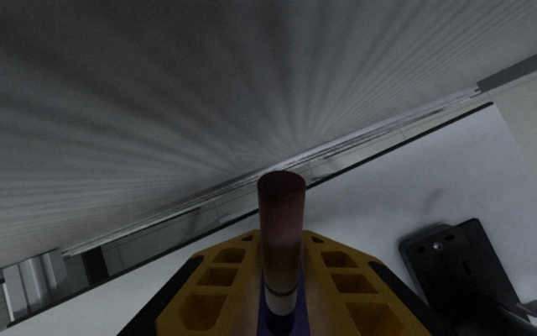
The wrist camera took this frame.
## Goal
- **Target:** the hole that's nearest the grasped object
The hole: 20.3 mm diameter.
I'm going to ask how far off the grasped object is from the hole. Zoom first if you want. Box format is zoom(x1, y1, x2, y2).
zoom(180, 156, 360, 336)
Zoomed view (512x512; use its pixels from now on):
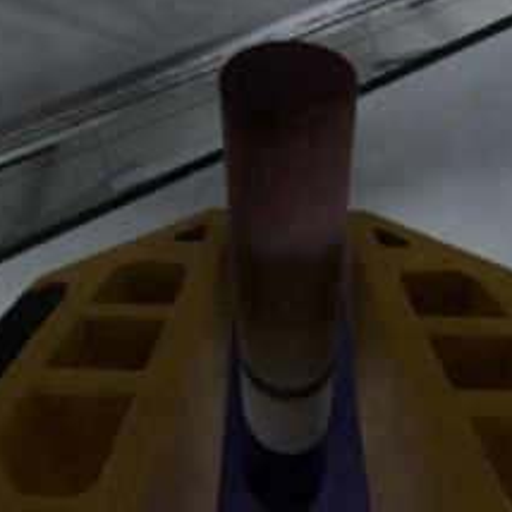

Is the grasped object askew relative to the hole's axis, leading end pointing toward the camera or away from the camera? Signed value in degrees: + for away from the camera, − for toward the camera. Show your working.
Leading end at (286,401)
50 mm back along its center line: (287,253)
If it were straight, that would be at (310,248)
The difference has a component of 9.3 px toward the camera
At about 4.74 px/mm, that's 9.3 / 4.74 = 2.0 mm
Its back end leans asin(2.0 / 50) = 2° that way, so its leading end points away from the camera
Answer: 2

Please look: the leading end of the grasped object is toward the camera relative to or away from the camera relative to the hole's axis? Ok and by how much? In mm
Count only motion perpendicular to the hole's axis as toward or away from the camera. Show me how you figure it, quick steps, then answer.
Leading end at (286,401), hole at (283,457)
Gap along the axis ≈ 20.5 mm
Pushed straight in, it lands at (279,446)
Its miss has a component of 9.0 px away from the camera
Scale that way ≈ 5.02 px/mm
Offset = 9.0 / 5.02 = 1.8 mm
Answer: Away, 1.8 mm

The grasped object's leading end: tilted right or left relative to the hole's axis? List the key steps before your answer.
Leading end at (286,401)
50 mm back along its center line: (287,253)
If it were straight, that would be at (310,248)
The difference has a component of 21.9 px left
At about 5.73 px/mm, that's 21.9 / 5.73 = 3.8 mm
Its back end leans asin(3.8 / 50) = 4° that way, so its leading end points right
Answer: Right
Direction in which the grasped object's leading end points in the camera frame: [0.03, 0.89, 0.46]
